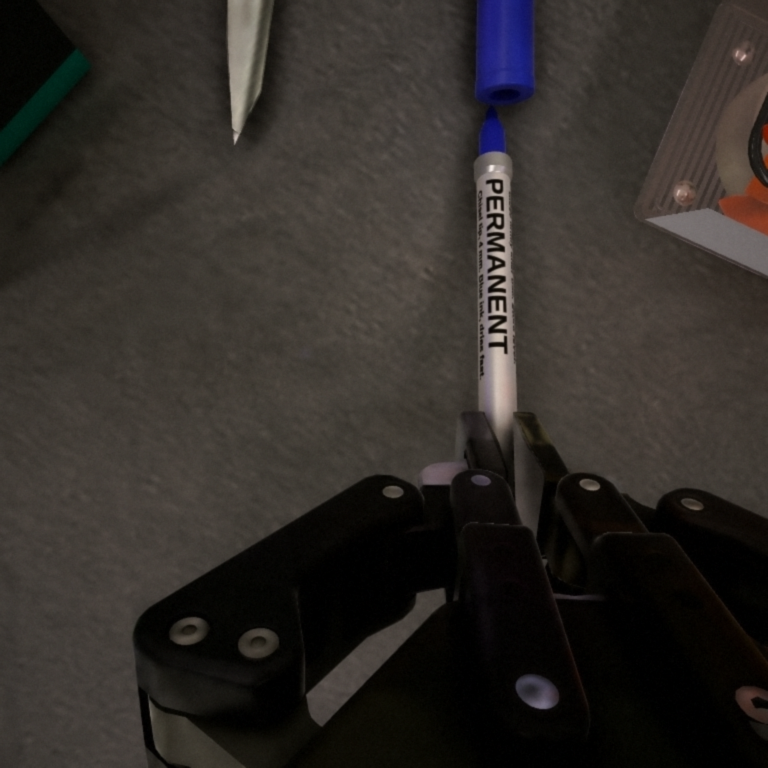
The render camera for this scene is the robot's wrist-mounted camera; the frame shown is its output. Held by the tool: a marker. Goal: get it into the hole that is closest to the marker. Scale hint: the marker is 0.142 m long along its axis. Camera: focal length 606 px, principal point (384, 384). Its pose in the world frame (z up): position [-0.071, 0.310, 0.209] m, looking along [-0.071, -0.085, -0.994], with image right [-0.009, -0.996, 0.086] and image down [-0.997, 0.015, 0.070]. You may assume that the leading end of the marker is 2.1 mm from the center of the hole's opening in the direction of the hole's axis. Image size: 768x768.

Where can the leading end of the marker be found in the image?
(491, 107)
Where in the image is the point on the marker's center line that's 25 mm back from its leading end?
(492, 169)
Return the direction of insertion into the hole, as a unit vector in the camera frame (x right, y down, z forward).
[-0.01, -1.00, -0.10]
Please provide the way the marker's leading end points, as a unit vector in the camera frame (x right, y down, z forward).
[0.04, -0.95, 0.32]
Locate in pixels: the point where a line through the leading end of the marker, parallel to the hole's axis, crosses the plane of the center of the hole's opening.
(491, 100)
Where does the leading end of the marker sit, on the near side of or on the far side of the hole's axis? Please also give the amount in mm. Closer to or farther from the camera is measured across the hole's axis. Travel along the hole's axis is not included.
4 mm to the far side
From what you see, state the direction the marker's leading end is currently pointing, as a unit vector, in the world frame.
[0.92, -0.08, -0.38]
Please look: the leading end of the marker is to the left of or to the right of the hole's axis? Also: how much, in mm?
4 mm left
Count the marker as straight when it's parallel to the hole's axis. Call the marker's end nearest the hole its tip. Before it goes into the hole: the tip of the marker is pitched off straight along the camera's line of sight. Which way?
Away from the lens
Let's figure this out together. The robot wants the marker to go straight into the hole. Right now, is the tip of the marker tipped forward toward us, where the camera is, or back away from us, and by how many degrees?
Back away from us, 24.1 degrees.
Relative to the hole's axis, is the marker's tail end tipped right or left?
right
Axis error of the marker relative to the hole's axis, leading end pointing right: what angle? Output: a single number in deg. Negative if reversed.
-1.5
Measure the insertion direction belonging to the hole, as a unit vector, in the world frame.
[1.00, 0.00, 0.03]
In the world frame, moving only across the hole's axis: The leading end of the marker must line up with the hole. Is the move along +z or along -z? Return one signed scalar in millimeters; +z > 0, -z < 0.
5
